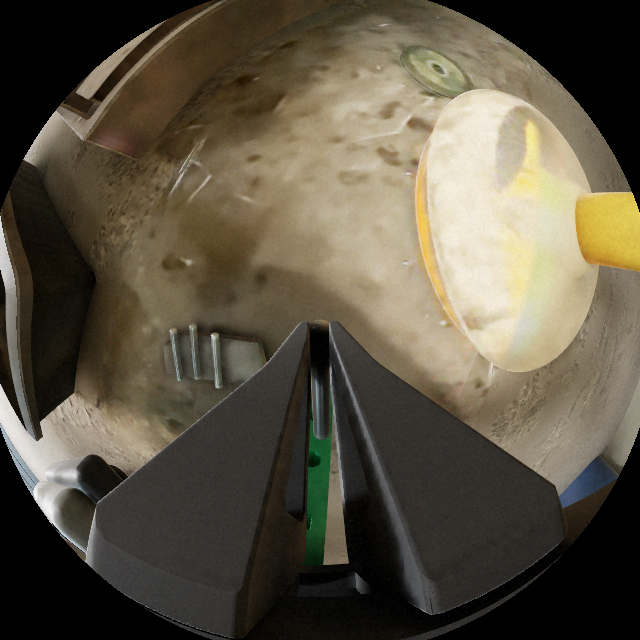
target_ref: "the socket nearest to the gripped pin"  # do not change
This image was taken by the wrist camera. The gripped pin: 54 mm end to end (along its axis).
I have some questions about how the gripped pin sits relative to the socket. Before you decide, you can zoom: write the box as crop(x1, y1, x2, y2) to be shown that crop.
crop(270, 360, 410, 500)
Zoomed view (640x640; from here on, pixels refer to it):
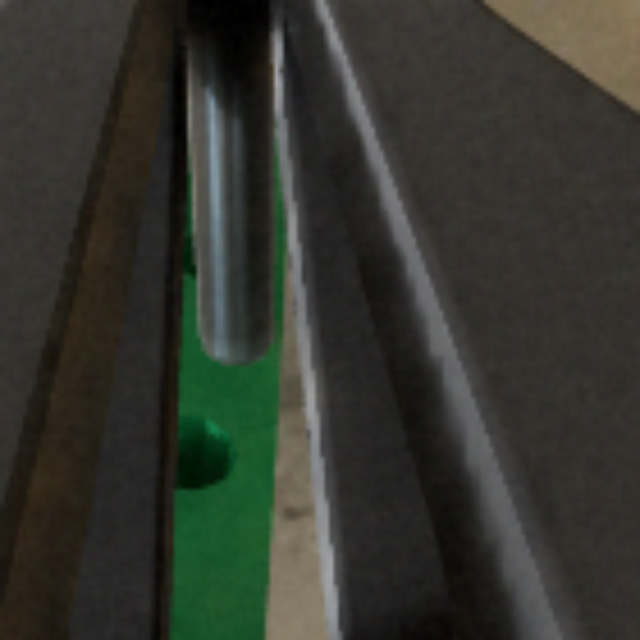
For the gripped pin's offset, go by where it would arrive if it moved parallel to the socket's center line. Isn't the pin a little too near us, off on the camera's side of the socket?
Yes
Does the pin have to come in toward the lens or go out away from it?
out
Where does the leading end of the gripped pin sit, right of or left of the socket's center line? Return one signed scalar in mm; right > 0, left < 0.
4.1
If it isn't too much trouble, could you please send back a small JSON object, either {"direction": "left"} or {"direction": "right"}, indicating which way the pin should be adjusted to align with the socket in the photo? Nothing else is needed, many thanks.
{"direction": "left"}
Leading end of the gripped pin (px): (237, 347)
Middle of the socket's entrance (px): (186, 451)
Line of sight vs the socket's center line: 40 degrees
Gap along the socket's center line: 21.0 mm
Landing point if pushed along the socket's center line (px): (220, 475)
